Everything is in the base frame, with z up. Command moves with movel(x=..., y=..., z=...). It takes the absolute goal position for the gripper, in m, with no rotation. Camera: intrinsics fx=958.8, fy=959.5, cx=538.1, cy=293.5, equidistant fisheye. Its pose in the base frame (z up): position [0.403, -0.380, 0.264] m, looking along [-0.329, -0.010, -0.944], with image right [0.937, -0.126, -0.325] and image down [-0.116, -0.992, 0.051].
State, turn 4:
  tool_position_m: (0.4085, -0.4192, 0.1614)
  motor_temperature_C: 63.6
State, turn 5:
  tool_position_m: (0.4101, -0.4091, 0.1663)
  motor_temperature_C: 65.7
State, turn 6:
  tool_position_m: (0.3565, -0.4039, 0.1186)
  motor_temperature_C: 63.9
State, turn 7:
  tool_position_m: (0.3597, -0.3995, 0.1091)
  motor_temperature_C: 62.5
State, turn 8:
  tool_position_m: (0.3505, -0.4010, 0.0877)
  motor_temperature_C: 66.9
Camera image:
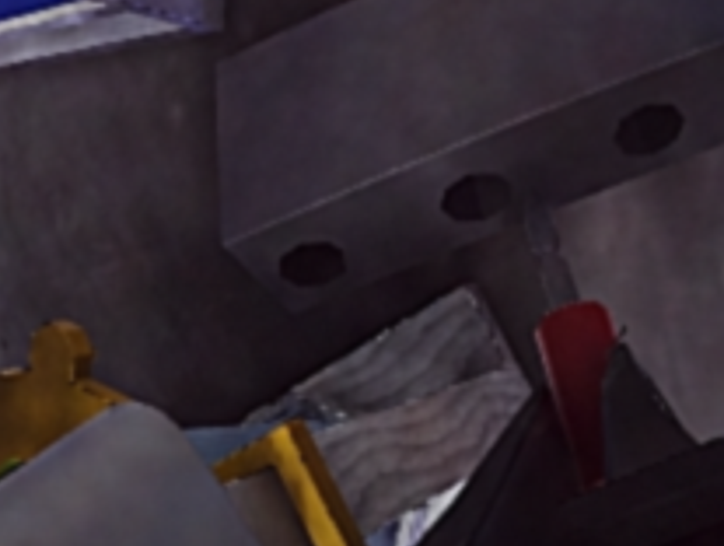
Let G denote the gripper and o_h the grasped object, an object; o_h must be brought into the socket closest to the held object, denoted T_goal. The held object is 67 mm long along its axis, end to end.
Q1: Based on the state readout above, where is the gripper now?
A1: (0.3505, -0.4010, 0.0877)
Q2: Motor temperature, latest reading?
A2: 66.9 C
